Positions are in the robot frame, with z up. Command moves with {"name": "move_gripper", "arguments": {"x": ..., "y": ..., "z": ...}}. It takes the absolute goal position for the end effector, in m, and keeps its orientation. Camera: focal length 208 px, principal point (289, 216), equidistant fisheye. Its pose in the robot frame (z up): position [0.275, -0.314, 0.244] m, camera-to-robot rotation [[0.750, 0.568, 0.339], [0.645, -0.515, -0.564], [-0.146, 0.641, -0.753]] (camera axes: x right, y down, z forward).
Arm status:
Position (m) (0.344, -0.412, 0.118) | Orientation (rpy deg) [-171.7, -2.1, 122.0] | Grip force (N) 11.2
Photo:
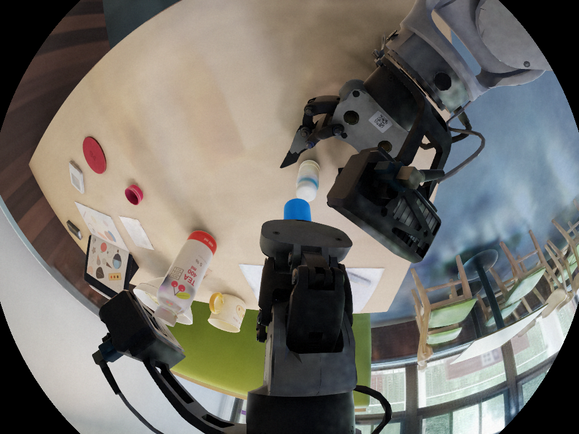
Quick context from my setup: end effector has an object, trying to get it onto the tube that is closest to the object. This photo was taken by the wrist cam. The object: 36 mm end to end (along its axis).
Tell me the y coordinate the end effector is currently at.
-0.412

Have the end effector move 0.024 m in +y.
{"name": "move_gripper", "arguments": {"x": 0.344, "y": -0.388, "z": 0.118}}
